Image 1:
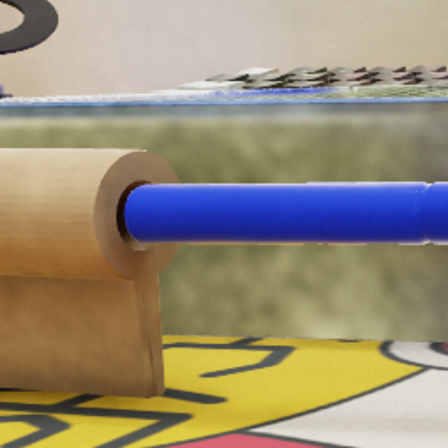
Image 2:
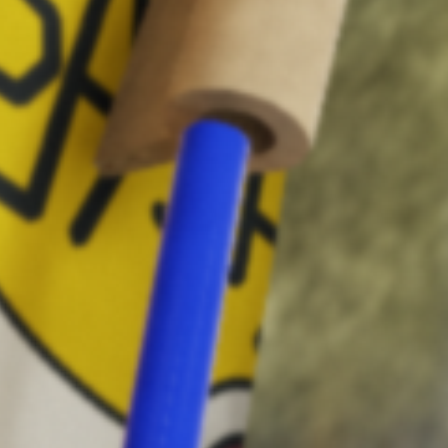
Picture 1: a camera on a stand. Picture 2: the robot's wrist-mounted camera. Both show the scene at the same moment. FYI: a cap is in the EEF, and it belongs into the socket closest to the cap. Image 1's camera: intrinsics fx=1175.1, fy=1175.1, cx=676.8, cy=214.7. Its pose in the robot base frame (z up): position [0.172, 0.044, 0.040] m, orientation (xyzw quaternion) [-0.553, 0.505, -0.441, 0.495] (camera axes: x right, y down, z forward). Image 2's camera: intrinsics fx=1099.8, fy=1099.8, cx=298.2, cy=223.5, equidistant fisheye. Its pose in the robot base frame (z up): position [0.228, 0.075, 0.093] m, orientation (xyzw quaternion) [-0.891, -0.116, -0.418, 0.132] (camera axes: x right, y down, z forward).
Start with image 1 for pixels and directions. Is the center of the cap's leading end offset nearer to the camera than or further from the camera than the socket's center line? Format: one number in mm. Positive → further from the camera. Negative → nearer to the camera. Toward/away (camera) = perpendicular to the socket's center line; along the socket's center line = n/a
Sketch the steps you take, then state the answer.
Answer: Image 1: leading end at (141, 214), socket at (141, 215)
Image 2: leading end at (215, 136), socket at (235, 132)
Let g be the gap along the axis, d the offset away from image 1's camera, and s the offset downward in image 1
s ≈ -0.1 mm
In image 1 it looks 0.0 mm out along the axis: 0.76 g + 0.65 d = 0.0
In image 2 it looks -1.7 mm across the axis (right is positive): 0.65 d - 0.76 s = -1.7
Solving: g = 2.3 mm, d = -2.7 mm
Answer: -2.7
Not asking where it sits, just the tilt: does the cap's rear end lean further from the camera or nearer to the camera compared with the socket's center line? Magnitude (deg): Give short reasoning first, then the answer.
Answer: Leading end at (141, 214)
30 mm back along its center line: (396, 213)
If it were straight, that would be at (383, 220)
The difference has a component of 14.4 px further from the camera
At about 4.8 px/mm, that's 14.4 / 4.8 = 3.0 mm
Its rear end leans asin(3.0 / 30) = 6° that way, so its leading end points nearer to the camera
Answer: Further, 6°
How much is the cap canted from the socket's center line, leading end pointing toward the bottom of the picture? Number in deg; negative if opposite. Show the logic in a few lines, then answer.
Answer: Leading end at (141, 214)
30 mm back along its center line: (396, 213)
If it were straight, that would be at (383, 220)
The difference has a component of 7.8 px toward the top of the picture
At about 9.48 px/mm, that's 7.8 / 9.48 = 0.8 mm
Its rear end leans asin(0.8 / 30) = 2° that way, so its leading end points toward the bottom of the picture
Answer: +2
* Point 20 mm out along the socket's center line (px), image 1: (295, 219)
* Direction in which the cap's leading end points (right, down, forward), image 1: [-0.98, 0.00, 0.17]
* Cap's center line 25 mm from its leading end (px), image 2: (170, 392)
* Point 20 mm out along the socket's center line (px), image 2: (184, 319)
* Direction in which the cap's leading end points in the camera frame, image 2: [0.13, -0.91, 0.39]
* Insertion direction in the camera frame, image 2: [0.20, -0.87, 0.45]
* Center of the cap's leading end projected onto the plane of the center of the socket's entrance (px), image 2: (221, 116)
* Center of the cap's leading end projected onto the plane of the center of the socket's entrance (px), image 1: (124, 213)
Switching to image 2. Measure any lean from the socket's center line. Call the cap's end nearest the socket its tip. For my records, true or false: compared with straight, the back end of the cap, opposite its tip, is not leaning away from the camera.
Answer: False
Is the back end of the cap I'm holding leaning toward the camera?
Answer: No.
